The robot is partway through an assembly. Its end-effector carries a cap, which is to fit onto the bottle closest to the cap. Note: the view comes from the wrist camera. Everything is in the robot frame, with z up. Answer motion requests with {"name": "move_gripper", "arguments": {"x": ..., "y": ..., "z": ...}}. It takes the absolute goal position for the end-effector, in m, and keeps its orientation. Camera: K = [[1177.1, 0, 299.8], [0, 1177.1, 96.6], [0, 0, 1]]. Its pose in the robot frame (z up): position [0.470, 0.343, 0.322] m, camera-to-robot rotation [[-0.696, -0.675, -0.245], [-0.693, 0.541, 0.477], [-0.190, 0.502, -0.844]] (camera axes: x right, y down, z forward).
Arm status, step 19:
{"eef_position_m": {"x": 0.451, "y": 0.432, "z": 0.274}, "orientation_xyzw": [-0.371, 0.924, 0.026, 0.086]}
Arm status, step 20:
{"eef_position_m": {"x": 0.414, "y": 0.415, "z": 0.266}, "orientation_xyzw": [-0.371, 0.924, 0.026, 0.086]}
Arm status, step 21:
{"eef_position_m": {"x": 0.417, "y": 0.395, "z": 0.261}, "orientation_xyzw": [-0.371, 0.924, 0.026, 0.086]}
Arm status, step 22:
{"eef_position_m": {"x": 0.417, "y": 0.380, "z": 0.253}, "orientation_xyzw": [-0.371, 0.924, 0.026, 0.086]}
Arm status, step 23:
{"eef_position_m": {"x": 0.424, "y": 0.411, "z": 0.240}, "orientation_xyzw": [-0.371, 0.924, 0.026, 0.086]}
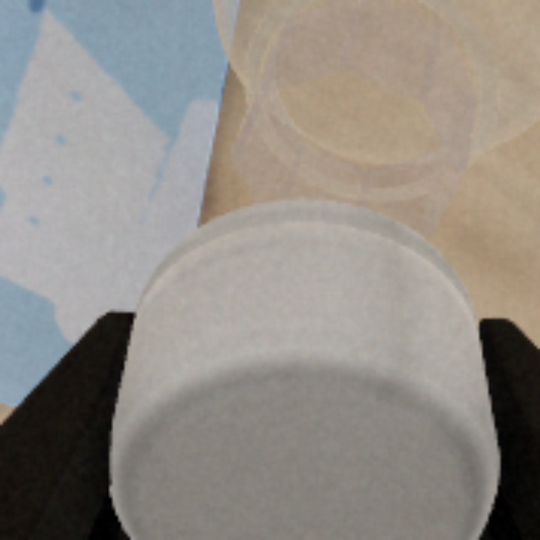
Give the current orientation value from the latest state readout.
[-0.371, 0.924, 0.026, 0.086]
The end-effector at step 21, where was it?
{"x": 0.417, "y": 0.395, "z": 0.261}
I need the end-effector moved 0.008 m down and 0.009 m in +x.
{"name": "move_gripper", "arguments": {"x": 0.433, "y": 0.411, "z": 0.232}}
